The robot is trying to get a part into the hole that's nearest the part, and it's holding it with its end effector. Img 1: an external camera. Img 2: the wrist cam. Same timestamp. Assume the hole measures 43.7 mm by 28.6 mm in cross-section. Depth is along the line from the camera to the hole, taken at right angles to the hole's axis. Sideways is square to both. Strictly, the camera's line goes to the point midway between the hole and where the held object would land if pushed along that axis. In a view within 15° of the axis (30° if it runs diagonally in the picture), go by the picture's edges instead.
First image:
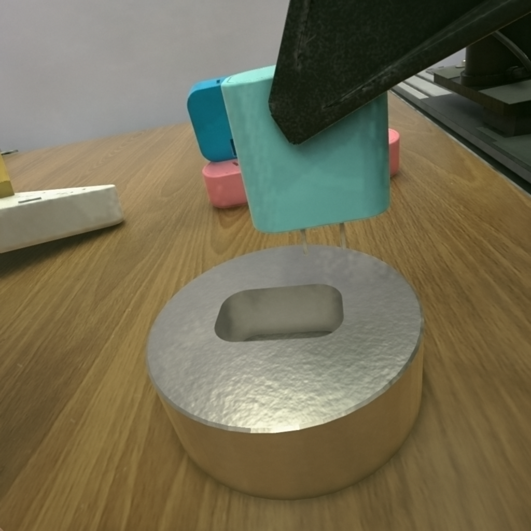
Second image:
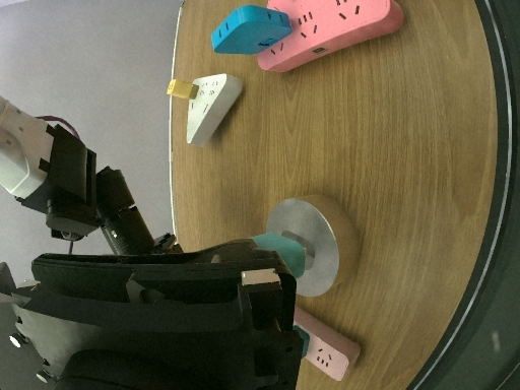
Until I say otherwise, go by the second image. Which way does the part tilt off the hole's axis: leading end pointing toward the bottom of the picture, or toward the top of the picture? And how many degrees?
0°

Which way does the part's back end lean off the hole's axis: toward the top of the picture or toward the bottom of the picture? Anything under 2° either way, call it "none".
none

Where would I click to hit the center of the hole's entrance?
(296, 249)

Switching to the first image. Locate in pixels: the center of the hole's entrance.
(278, 310)

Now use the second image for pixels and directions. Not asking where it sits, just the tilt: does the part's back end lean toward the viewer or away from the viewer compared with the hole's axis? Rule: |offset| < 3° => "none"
none

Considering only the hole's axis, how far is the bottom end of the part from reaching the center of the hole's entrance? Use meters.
0.0146 m

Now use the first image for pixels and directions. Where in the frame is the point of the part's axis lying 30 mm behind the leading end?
(313, 165)

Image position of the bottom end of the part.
(324, 249)

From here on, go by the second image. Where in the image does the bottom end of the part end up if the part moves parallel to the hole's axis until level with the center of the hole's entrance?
(312, 243)

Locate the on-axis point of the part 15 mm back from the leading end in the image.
(285, 253)

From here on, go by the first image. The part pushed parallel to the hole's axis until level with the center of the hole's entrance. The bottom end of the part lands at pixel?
(328, 284)

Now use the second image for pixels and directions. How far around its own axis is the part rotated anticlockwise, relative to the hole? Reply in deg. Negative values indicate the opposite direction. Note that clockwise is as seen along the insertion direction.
+6

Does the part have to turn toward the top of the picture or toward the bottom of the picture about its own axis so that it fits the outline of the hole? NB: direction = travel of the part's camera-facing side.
Down

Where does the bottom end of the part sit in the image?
(300, 248)

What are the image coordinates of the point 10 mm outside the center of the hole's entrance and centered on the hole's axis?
(288, 252)

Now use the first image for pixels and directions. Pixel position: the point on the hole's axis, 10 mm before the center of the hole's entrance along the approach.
(273, 287)

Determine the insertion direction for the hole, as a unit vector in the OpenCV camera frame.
[0.18, 0.84, 0.51]

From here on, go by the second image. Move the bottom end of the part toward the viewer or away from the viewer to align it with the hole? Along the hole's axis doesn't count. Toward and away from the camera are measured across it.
Away
